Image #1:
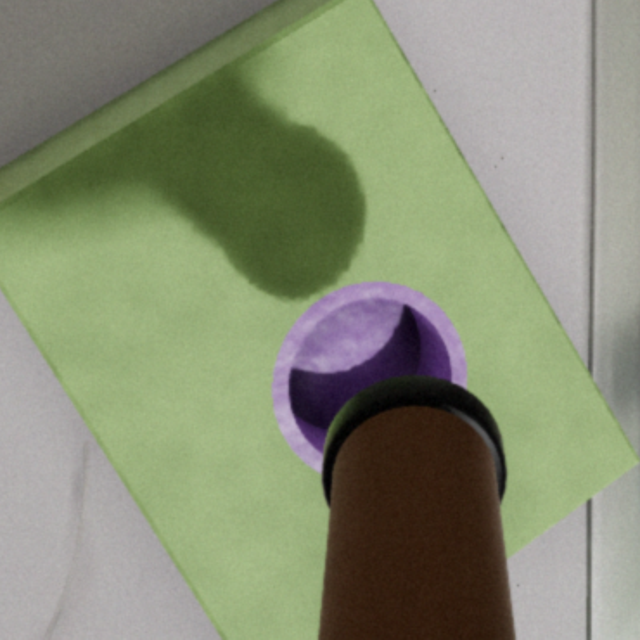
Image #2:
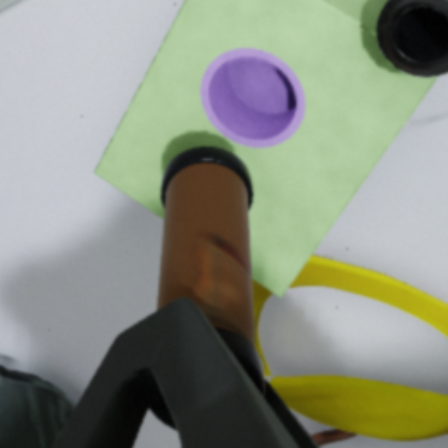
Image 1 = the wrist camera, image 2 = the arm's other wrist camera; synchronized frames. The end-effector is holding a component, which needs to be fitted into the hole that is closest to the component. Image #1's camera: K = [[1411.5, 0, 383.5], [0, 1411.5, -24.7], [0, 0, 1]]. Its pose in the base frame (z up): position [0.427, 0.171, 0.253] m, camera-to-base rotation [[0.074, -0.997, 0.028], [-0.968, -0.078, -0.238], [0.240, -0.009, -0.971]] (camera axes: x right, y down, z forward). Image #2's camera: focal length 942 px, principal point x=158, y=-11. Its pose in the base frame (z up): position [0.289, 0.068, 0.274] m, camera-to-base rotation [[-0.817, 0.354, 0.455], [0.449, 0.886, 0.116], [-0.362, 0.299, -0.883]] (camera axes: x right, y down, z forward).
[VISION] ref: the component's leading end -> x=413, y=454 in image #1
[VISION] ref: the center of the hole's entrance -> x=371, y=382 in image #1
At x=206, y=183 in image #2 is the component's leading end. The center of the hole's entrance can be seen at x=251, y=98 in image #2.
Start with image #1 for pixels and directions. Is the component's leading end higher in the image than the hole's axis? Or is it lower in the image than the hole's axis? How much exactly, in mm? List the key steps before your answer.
Leading end at x=413, y=454, hole at x=371, y=382
Gap along the axis ≈ 33.9 mm
Pushed straight in, it lands at x=343, y=368
Its miss has a component of 16.2 px up in the image
Scale that way ≈ 7.94 px/mm
Offset = 16.2 / 7.94 = 2.0 mm
Answer: higher, 2.0 mm
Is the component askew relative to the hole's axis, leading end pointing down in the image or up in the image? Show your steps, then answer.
Leading end at x=413, y=454
20 mm back along its center line: x=418, y=579
If it were straight, that would be at x=472, y=525
The difference has a component of 53.2 px down in the image
At about 11.29 px/mm, that's 53.2 / 11.29 = 4.7 mm
Its rear end leans asin(4.7 / 20) = 14° that way, so its leading end points up in the image
Answer: up
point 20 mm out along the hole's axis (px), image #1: x=412, y=430
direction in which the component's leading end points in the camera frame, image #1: [0.00, -0.23, 0.97]
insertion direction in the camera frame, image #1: [-0.24, 0.01, 0.97]
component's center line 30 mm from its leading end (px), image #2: x=207, y=281
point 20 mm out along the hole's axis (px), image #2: x=226, y=135
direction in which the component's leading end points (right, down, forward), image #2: [0.04, -0.38, 0.92]
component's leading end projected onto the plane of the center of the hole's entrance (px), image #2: x=252, y=114
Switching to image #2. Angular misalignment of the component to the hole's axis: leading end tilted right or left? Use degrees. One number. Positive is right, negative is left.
-19
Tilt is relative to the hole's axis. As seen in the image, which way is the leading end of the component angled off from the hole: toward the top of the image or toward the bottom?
top
